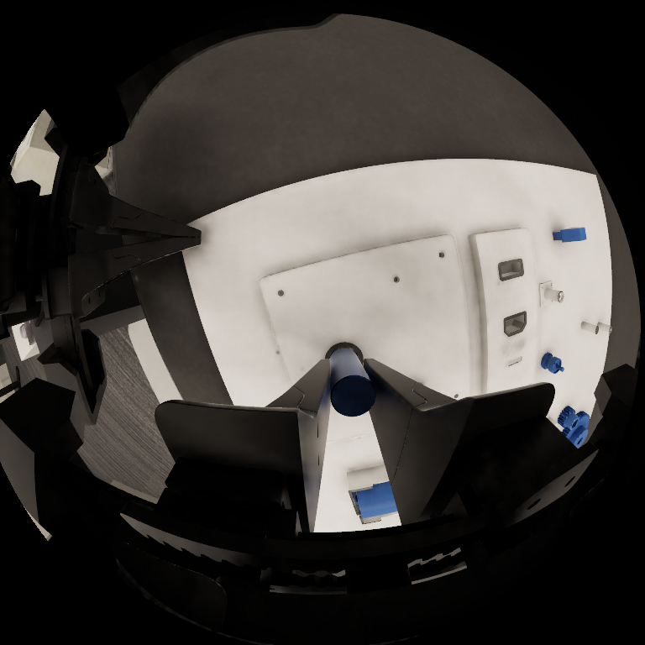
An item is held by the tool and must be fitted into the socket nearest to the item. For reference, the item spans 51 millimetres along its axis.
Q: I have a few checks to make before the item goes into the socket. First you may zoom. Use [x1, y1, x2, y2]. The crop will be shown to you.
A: [280, 310, 420, 450]
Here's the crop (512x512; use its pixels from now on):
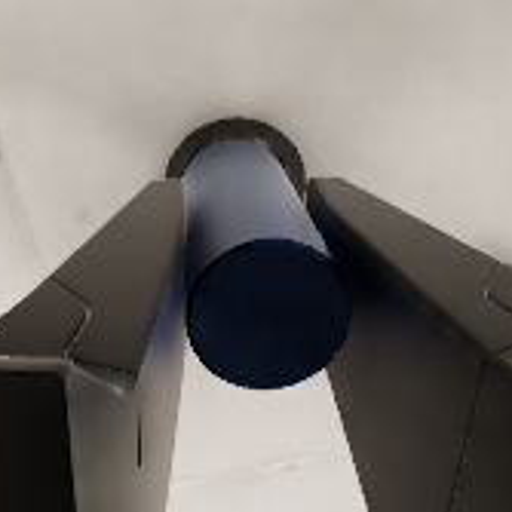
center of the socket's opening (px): (235, 185)
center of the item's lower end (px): (233, 190)
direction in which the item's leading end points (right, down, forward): [0.01, -0.09, 1.00]
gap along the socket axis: 2.2 mm
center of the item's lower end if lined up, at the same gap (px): (236, 191)
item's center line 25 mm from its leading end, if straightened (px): (244, 268)
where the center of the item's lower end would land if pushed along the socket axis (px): (233, 185)
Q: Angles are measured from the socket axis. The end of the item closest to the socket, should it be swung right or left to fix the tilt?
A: It should be swung right.
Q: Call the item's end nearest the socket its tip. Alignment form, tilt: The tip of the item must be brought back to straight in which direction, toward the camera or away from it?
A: The tip must be brought back 7.5° toward the camera.
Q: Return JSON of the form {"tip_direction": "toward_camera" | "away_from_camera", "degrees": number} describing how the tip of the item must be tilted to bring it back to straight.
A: {"tip_direction": "toward_camera", "degrees": 7.5}
